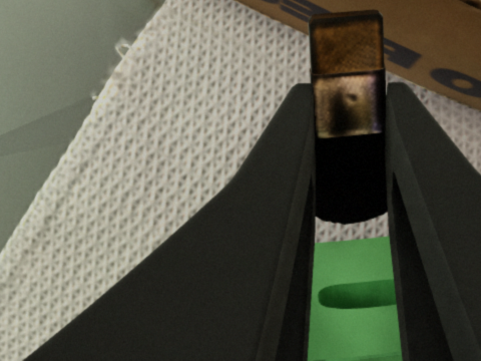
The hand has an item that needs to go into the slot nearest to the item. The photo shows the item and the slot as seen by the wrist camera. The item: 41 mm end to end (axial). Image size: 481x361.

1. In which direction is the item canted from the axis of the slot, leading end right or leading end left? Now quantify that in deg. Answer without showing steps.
1.4 deg right

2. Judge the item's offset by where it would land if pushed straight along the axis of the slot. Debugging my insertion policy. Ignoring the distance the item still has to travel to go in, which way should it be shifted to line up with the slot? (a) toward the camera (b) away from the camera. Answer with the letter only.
b

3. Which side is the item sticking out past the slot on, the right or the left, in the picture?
left

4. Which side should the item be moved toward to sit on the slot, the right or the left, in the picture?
right

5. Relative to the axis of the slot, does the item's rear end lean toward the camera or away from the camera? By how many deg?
0.4 deg toward

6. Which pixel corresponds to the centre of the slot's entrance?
[372, 293]

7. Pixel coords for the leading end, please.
[353, 218]

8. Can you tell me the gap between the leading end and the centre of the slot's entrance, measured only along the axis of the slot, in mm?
25.8

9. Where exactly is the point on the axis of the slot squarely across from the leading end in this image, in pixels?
[373, 200]
